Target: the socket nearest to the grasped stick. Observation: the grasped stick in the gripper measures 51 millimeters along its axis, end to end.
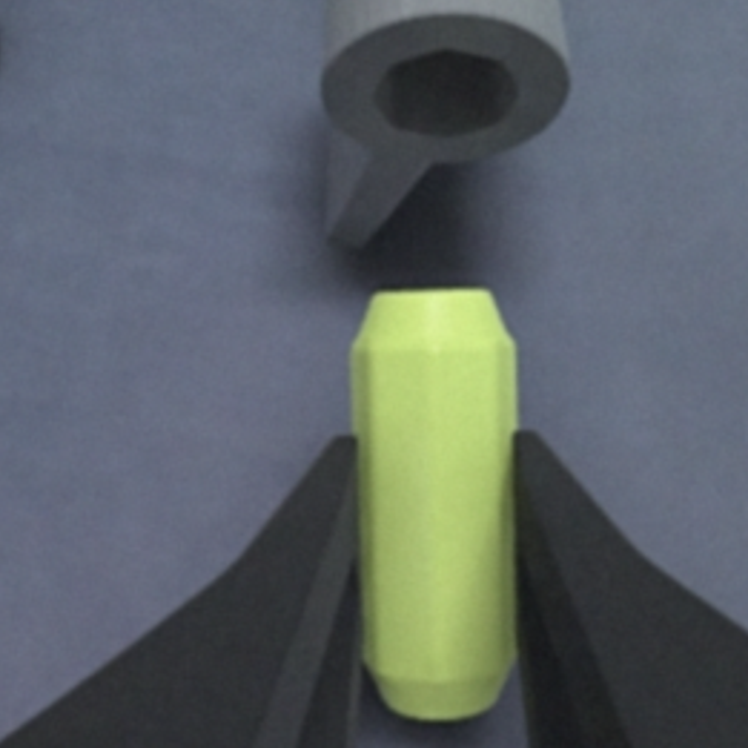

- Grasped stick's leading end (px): (431, 291)
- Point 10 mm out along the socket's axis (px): (449, 158)
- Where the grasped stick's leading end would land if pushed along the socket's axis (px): (424, 96)
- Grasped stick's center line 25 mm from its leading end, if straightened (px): (438, 500)
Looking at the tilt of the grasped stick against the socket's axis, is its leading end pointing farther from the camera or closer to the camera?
Closer
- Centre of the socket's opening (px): (446, 96)
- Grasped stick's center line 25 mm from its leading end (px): (436, 499)
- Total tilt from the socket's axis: 23°
